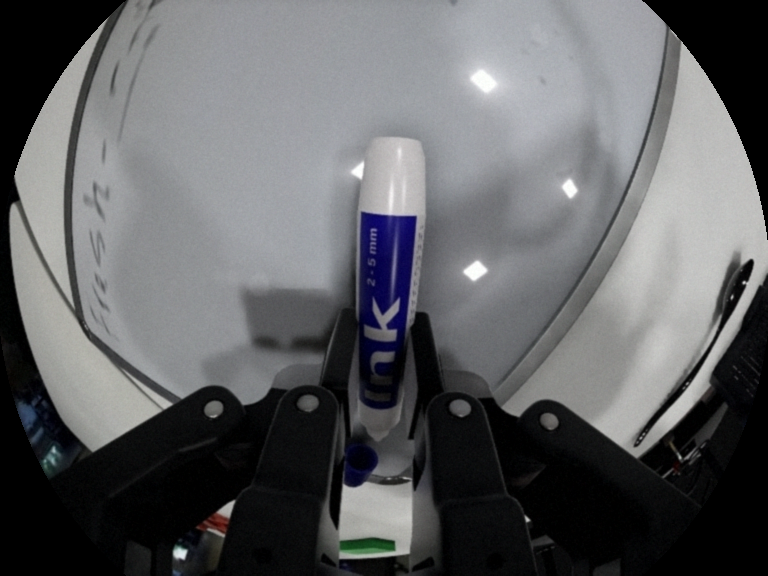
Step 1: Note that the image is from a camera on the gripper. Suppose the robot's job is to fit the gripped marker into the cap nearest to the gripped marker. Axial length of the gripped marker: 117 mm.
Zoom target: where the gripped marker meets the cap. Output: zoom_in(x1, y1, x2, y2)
zoom_in(310, 370, 420, 480)
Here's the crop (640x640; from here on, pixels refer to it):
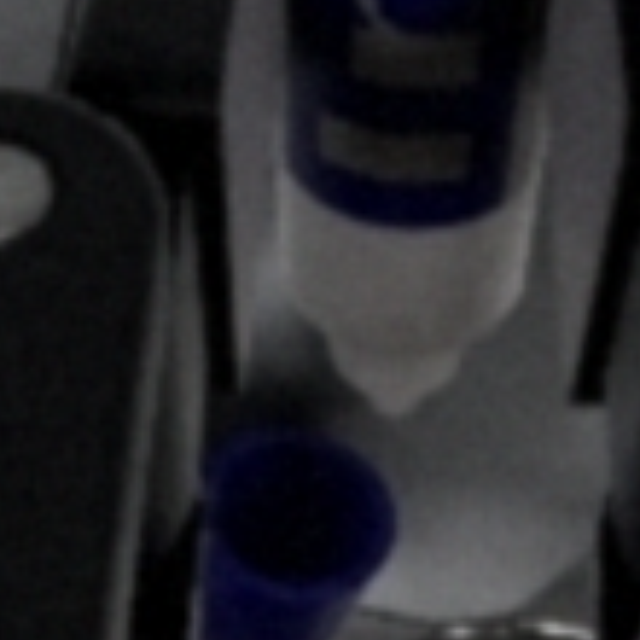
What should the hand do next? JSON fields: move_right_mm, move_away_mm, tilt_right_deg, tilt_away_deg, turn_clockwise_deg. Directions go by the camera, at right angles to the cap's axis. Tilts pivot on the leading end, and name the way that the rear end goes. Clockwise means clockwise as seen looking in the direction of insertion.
{"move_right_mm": -3.2, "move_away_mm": -1.6, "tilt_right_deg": 11, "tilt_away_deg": 4, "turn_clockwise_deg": 0}
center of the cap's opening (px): (294, 512)
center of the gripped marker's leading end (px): (392, 395)
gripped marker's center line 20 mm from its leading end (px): (403, 245)
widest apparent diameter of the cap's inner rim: 169 px
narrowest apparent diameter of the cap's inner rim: 137 px
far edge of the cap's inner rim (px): (324, 451)
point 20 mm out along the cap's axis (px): (344, 402)
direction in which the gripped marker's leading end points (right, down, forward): [-0.05, 0.91, 0.42]
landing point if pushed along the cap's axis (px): (334, 514)
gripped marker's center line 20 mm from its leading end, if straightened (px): (461, 250)
